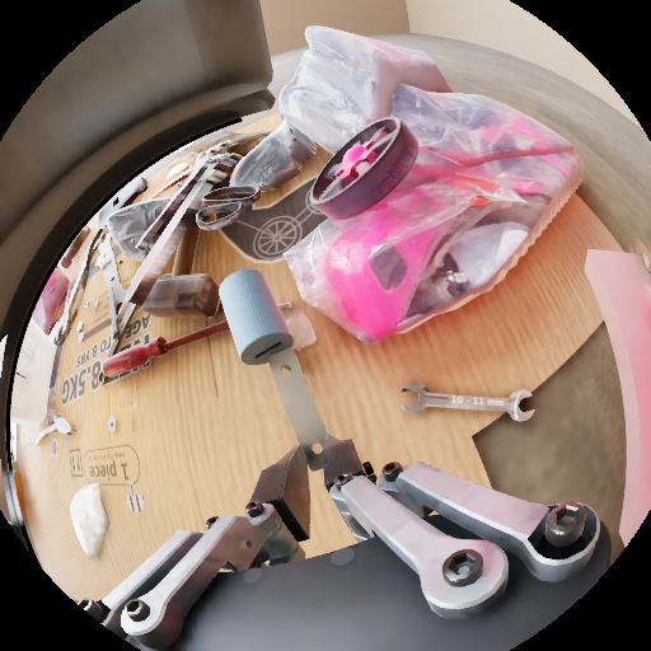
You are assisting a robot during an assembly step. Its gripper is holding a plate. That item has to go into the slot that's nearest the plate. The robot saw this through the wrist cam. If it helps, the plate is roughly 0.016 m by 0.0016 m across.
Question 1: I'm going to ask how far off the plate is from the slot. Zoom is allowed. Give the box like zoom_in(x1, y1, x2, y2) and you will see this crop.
zoom_in(220, 330, 370, 480)
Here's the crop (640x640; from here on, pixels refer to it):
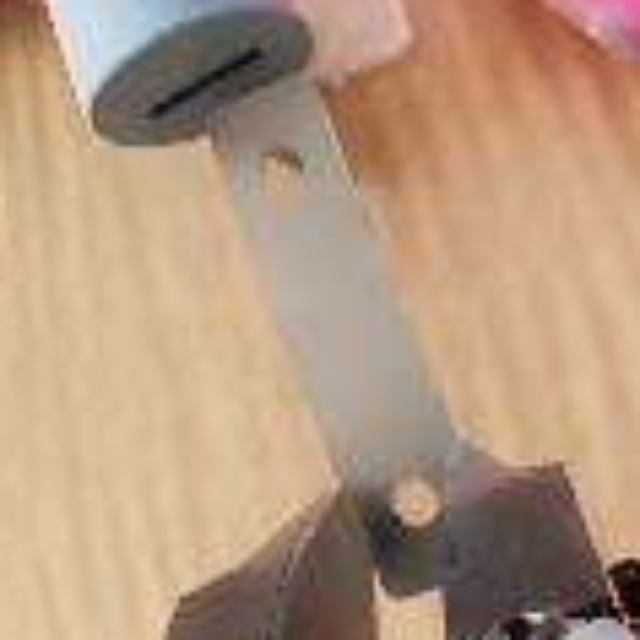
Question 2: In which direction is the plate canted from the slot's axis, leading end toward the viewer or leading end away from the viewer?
Toward
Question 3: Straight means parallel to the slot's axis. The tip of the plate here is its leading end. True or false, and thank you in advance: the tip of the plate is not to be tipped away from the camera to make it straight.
False
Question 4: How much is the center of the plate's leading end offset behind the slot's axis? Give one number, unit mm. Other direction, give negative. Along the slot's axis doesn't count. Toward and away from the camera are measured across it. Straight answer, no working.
1.9
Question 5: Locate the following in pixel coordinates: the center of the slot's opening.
(203, 83)
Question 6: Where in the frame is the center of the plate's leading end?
(255, 94)
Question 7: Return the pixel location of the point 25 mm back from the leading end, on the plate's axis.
(320, 268)
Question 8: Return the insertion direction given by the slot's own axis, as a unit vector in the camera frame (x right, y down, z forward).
[-0.45, -0.78, 0.43]
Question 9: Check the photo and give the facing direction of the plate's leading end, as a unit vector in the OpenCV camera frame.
[-0.38, -0.85, 0.36]
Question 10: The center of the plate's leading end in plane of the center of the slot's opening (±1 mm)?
No
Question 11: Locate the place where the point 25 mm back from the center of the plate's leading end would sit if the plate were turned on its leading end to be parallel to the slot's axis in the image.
(331, 259)
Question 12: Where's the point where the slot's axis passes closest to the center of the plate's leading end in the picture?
(212, 105)
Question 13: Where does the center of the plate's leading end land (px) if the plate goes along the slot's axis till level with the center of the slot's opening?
(245, 72)
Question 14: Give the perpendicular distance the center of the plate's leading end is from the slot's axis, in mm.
6.1
